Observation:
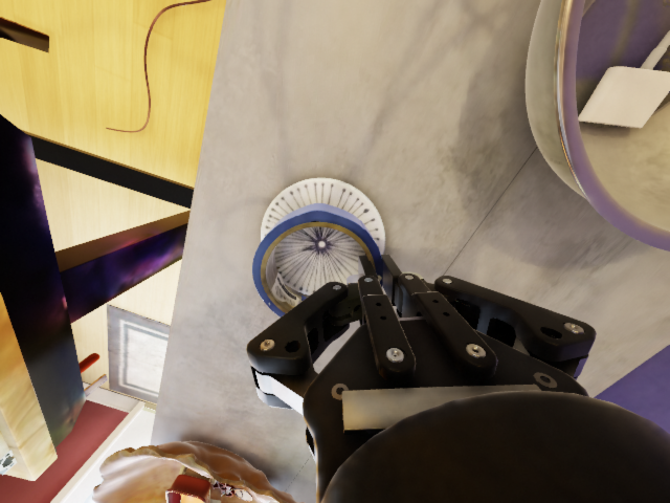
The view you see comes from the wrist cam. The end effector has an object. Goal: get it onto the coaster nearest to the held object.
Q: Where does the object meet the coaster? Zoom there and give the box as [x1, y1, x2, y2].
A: [160, 60, 450, 350]
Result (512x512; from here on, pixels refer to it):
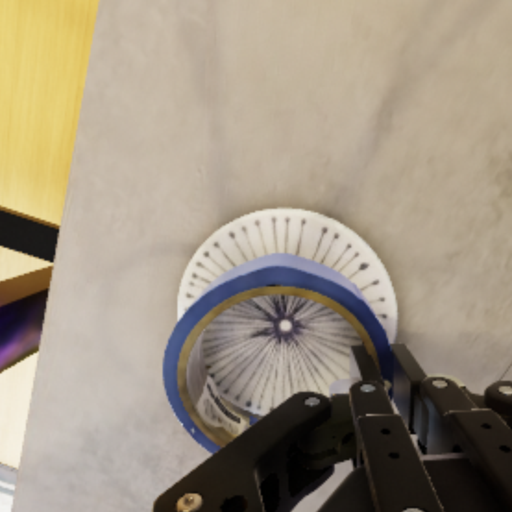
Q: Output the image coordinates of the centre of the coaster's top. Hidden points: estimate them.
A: [285, 326]
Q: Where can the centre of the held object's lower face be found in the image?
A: [282, 355]
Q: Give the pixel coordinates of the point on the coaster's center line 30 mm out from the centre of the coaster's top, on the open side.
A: [275, 353]
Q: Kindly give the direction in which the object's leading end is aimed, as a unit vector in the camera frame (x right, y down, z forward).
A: [-0.03, -0.39, 0.92]
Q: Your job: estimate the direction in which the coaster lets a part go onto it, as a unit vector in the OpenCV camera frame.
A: [0.07, -0.38, 0.92]
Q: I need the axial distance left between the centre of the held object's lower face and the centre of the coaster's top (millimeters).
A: 5 mm
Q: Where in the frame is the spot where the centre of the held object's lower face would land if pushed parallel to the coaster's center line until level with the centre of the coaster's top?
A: [284, 350]
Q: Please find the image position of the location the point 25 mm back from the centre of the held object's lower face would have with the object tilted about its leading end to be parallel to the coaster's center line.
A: [274, 380]
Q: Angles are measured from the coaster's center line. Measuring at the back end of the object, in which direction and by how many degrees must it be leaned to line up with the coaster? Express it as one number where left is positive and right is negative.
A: +6°
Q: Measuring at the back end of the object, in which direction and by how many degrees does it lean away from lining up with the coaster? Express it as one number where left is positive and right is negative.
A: -6°
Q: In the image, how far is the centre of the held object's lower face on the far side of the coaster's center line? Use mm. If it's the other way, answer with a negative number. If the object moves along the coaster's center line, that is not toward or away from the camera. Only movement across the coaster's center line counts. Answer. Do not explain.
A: 12
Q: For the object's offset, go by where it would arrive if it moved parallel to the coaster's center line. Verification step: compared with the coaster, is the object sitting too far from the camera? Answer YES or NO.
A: YES
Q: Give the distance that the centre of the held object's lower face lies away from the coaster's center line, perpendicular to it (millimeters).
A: 12 mm
